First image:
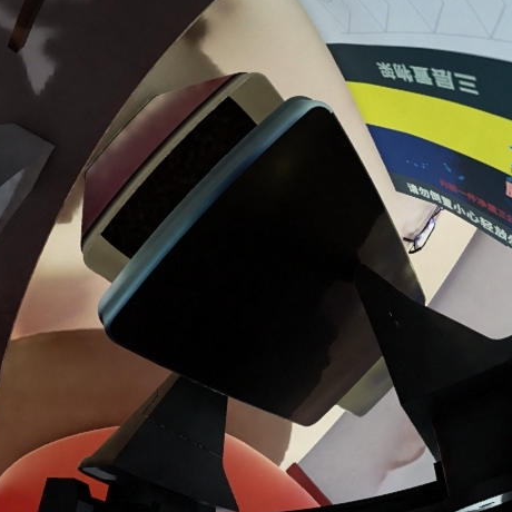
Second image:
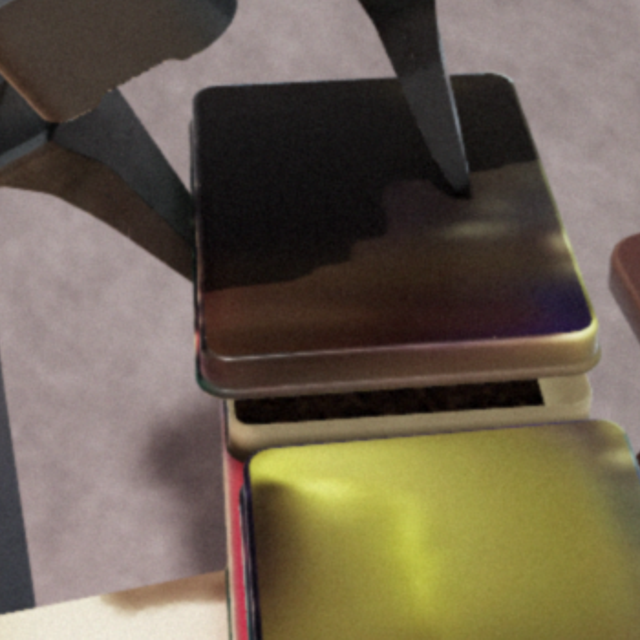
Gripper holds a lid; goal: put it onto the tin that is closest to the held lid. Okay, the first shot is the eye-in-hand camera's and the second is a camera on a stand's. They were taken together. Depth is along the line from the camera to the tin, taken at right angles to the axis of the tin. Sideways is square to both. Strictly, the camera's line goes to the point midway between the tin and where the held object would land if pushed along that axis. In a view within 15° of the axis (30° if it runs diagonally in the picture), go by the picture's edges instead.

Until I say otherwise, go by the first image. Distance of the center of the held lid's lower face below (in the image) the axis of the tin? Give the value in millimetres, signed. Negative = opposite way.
4.9
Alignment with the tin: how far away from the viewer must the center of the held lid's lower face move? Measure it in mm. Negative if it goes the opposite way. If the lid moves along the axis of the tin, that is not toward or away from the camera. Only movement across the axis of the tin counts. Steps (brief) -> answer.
The first image: leading end at [302, 301], tin at [269, 257]
The second image: leading end at [375, 232], tin at [386, 266]
Let g be the gap along the axis, d the offset away from the first image's camera, and s the offset downward in the first image
s ≈ 4.9 mm
In the first image it looks 20.7 mm out along the axis: 0.62 g + 0.78 d - 0.02 s = 20.7
In the second image it looks 8.8 mm out along the axis: 0.8 g - 0.59 d - 0.11 s = 8.8
Solving: g = 19.8 mm, d = 11.0 mm
Answer: -11.0
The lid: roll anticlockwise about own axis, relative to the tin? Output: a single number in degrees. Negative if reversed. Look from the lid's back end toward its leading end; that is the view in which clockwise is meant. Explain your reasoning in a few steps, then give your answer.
Across its leading end, its midline runs from [222, 384] to [380, 216]
Matched to the tin, that would run from [222, 385] to [379, 216]
So it's rolled about 0°
Answer: 0
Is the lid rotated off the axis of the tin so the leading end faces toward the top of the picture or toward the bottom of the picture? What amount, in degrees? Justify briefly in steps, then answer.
Leading end at [302, 301]
10 mm back along its center line: [316, 314]
If it were straight, that would be at [317, 314]
The difference has a component of 0.3 px toward the bottom of the picture
At about 2.69 px/mm, that's 0.3 / 2.69 = 0.1 mm
Its back end leans asin(0.1 / 10) = 1° that way, so its leading end points toward the top of the picture
Answer: Up, 1°
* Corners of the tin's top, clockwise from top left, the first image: [258, 63], [386, 259], [276, 379], [74, 260]
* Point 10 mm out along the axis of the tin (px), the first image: [282, 267]
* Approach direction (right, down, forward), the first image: [-0.49, -0.48, 0.73]
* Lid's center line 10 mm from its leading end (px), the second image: [376, 200]
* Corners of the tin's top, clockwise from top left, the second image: [210, 152], [509, 138], [599, 405], [227, 431]
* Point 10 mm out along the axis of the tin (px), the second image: [386, 236]
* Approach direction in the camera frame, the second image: [-0.03, 0.82, 0.57]
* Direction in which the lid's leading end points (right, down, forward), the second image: [-0.02, 0.83, 0.56]
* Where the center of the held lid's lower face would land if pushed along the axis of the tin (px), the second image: [374, 292]
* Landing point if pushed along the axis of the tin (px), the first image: [277, 278]
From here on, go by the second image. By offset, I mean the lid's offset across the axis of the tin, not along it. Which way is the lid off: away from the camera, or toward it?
toward
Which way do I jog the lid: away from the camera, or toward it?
away
